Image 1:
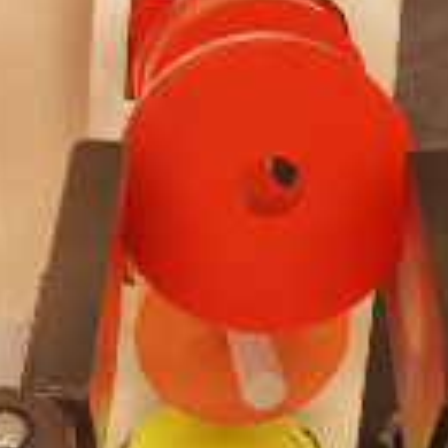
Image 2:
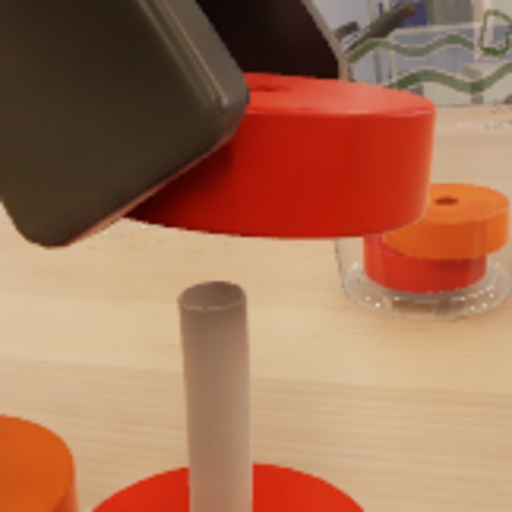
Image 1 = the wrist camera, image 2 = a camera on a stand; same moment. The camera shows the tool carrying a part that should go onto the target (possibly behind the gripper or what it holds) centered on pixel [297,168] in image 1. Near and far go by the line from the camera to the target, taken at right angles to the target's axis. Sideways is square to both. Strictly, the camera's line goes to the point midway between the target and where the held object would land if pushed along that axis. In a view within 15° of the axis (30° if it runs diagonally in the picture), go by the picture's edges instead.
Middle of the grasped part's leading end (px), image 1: [263, 174]
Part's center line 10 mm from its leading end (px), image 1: [266, 191]
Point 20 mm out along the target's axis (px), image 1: [326, 220]
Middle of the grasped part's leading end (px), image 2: [243, 190]
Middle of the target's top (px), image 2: [211, 292]
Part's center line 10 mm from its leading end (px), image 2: [248, 88]
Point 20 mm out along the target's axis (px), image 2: [189, 84]
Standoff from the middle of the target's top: 8.4 mm
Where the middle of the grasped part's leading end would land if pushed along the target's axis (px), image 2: [250, 271]
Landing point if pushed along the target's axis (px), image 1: [254, 154]
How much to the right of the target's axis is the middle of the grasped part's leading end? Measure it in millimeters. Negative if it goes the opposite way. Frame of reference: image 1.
-4.4
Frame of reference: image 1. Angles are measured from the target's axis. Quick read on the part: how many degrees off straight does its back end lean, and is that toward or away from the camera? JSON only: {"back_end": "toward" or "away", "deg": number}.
{"back_end": "toward", "deg": 9.2}
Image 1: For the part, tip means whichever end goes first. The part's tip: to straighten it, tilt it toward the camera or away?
Toward, by 9.2°.
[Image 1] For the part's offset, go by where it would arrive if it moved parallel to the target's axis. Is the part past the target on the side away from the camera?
No
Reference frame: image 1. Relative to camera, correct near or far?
Far
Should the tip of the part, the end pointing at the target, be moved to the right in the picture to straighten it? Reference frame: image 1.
No
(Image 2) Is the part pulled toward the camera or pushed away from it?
pushed
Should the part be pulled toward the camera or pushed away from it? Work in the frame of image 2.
pulled
